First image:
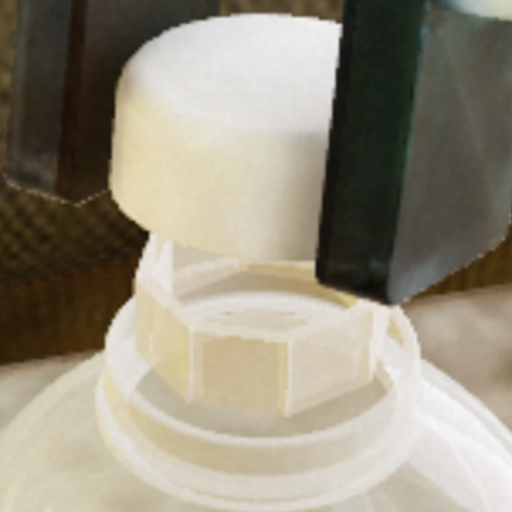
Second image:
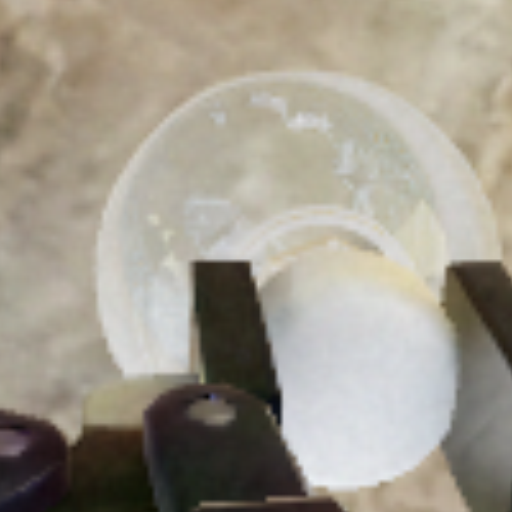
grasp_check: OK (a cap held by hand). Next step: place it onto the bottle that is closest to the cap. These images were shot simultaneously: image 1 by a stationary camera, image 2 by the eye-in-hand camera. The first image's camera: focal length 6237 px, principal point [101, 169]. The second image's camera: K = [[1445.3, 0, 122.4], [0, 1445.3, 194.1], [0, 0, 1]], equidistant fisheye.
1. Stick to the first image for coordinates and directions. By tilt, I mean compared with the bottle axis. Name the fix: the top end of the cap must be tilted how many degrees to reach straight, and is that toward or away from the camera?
11 degrees toward the camera
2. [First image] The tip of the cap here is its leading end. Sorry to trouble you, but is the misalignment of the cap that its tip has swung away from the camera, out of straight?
No
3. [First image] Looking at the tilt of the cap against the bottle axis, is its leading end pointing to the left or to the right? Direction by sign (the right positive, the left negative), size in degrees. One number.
-2
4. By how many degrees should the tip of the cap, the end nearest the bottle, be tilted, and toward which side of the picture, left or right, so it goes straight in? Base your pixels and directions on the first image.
2° to the right
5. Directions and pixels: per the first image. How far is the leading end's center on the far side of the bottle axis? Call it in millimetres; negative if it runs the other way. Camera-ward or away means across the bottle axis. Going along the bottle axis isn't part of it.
2.3
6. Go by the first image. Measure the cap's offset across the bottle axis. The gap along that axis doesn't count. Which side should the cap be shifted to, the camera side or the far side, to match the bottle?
The camera side, 2.3 mm.
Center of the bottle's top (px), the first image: [263, 264]
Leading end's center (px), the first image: [270, 192]
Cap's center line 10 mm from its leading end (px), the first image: [277, 82]
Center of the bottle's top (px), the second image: [330, 328]
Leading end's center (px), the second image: [340, 355]
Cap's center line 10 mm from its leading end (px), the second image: [353, 387]
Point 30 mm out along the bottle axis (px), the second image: [357, 377]
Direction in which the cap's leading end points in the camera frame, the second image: [-0.02, -0.26, 0.97]
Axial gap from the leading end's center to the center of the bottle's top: 5.8 mm
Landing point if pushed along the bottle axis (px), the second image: [335, 346]
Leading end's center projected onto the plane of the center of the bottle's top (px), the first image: [269, 247]
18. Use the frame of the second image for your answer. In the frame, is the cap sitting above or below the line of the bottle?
Below
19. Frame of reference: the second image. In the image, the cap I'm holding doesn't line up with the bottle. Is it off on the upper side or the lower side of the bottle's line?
lower
